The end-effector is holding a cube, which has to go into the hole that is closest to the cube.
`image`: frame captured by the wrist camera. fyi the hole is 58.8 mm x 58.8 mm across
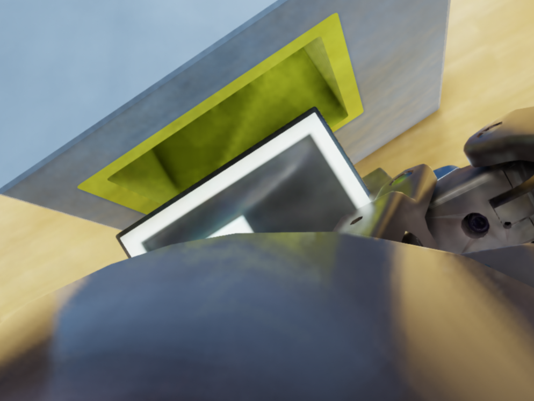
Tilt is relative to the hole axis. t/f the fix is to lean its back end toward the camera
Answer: true
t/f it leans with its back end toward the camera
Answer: false
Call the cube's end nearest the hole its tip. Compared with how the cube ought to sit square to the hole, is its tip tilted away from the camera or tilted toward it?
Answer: Toward it
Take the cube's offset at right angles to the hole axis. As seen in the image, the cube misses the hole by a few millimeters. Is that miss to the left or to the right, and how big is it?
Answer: To the left, 7.1 mm
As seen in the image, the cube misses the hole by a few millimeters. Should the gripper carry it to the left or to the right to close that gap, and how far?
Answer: To the right, 7.1 mm
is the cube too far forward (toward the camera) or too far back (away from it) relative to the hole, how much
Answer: too far back, 3.9 mm
